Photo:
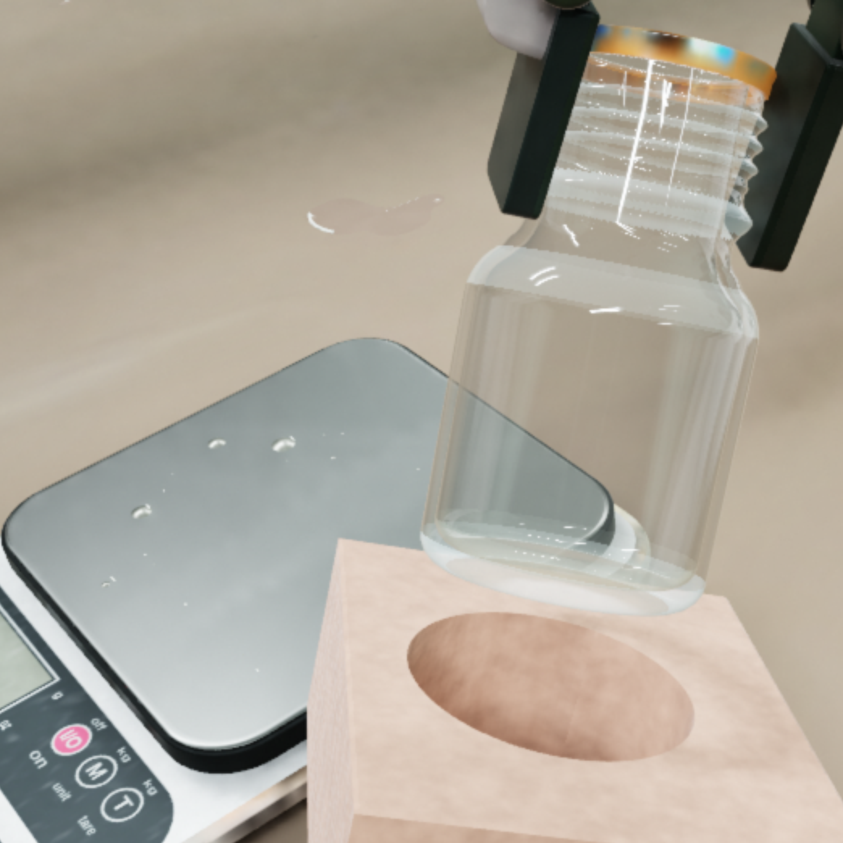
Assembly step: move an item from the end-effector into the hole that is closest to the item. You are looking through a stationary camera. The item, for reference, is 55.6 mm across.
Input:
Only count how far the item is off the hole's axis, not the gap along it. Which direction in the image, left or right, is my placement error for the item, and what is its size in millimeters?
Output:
Left, 3.7 mm
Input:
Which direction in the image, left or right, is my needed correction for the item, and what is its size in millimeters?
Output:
Right, 3.7 mm
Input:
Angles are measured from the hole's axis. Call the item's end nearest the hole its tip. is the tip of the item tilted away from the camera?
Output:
no
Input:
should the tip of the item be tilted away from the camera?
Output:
yes
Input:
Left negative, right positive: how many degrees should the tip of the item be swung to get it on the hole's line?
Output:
-3°
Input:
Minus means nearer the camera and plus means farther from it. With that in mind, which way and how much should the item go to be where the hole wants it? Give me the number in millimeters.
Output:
-8.3 mm
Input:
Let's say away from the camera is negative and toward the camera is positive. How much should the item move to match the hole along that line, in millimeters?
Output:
+8.3 mm
